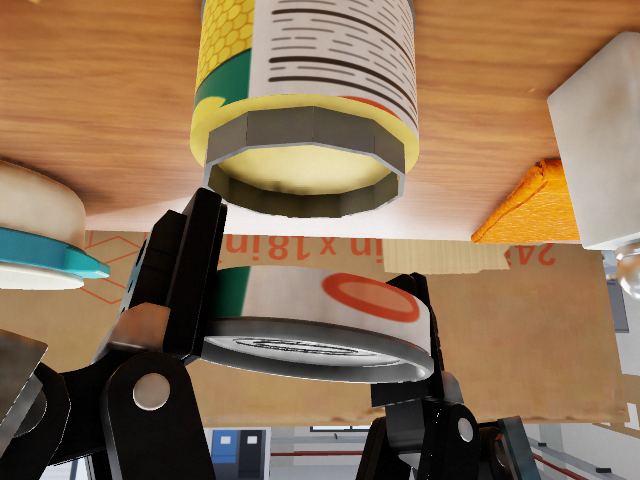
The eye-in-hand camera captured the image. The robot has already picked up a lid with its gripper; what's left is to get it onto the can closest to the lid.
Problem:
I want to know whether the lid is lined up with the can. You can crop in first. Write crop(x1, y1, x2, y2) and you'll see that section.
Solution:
crop(130, 70, 480, 420)
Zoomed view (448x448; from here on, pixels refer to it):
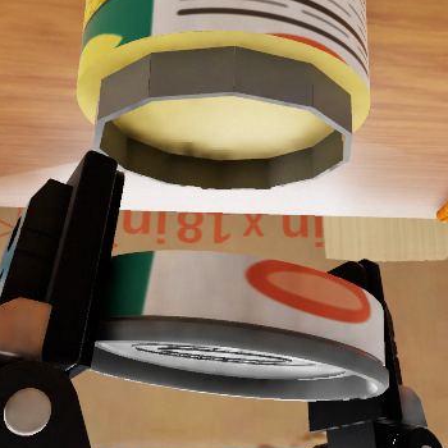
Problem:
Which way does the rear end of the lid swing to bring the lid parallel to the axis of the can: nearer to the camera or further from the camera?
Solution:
further
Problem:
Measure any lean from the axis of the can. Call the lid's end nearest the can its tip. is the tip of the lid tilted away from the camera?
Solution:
yes
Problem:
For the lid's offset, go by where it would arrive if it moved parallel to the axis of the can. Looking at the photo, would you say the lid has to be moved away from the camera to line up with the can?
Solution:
No
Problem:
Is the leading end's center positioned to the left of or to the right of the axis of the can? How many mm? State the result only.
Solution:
right, 2 mm
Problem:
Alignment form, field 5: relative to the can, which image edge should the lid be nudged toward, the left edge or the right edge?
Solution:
Left edge
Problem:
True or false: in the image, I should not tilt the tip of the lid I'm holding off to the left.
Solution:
False
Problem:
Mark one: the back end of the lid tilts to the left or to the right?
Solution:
left
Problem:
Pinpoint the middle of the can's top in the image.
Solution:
[223, 154]
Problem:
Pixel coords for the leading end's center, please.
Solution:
[229, 308]
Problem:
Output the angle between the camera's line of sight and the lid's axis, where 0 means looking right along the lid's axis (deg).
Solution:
75°
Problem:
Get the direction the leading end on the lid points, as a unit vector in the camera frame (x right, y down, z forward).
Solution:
[0.10, -0.89, 0.44]
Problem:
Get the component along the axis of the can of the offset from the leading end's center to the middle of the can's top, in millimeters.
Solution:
33 mm
